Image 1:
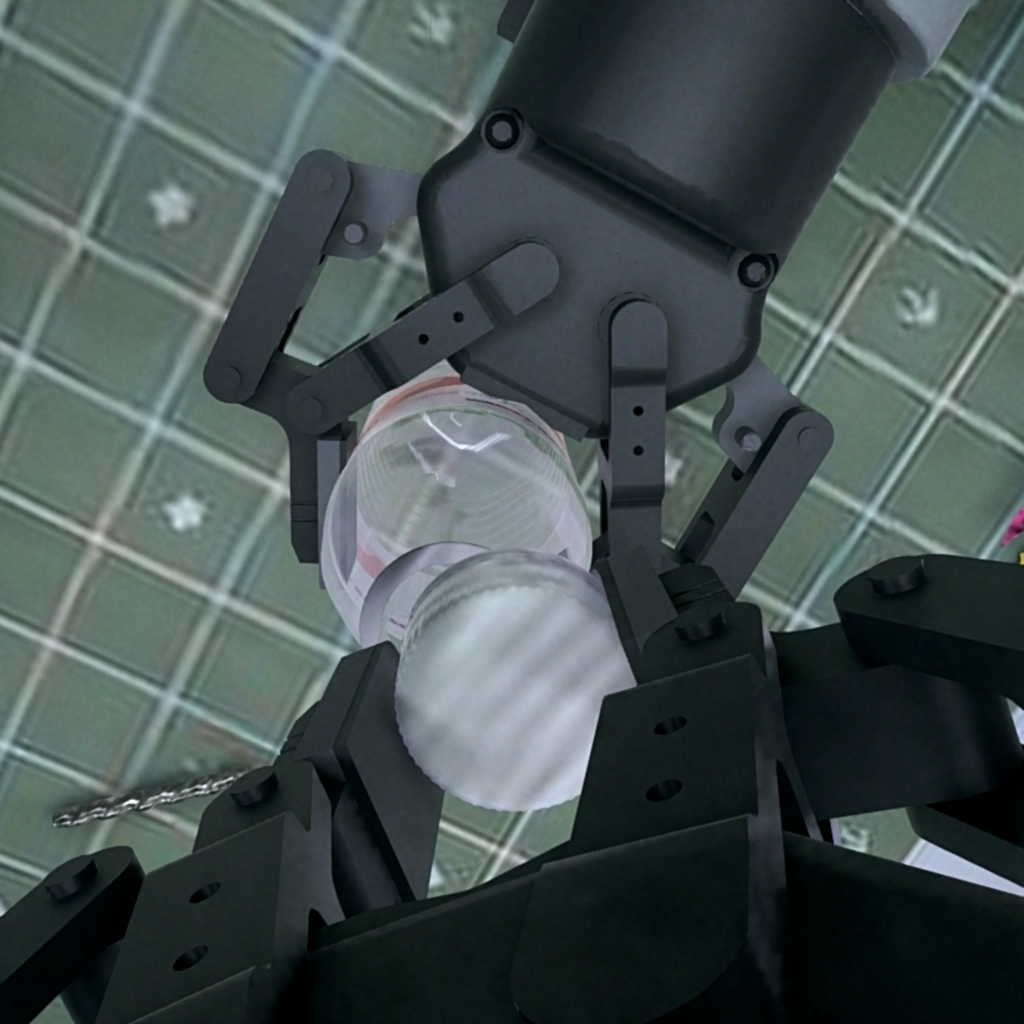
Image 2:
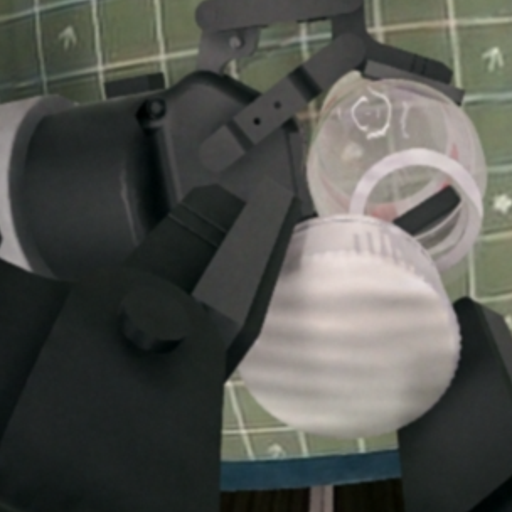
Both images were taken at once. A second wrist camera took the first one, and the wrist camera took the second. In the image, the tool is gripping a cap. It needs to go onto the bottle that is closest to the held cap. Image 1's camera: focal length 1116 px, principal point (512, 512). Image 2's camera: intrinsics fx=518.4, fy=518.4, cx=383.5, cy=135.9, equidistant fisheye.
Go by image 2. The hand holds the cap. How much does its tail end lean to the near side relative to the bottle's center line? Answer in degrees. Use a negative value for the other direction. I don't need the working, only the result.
0
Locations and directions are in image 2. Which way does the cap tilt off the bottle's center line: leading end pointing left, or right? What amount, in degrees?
0°
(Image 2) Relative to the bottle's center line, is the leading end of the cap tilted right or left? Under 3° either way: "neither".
neither
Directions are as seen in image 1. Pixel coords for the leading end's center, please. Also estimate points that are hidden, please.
(514, 654)
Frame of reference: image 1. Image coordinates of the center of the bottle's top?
(452, 631)
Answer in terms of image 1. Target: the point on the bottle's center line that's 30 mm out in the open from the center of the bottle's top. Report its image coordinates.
(447, 707)
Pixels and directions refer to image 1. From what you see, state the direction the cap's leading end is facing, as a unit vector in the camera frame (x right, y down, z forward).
[-0.03, -0.28, 0.96]
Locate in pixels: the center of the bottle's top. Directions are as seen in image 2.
(416, 217)
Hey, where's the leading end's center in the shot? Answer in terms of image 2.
(345, 304)
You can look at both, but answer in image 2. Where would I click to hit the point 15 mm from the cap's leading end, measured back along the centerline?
(347, 355)
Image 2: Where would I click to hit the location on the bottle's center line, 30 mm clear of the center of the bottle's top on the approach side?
(439, 266)
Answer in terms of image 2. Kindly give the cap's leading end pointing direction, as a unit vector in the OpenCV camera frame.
[-0.08, -0.16, 0.98]
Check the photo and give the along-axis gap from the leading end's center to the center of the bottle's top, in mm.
43.6 mm
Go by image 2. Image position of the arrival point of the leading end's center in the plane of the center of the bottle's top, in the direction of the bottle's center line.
(343, 219)
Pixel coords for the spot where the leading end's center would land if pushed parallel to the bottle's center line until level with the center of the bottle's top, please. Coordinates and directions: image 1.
(507, 553)
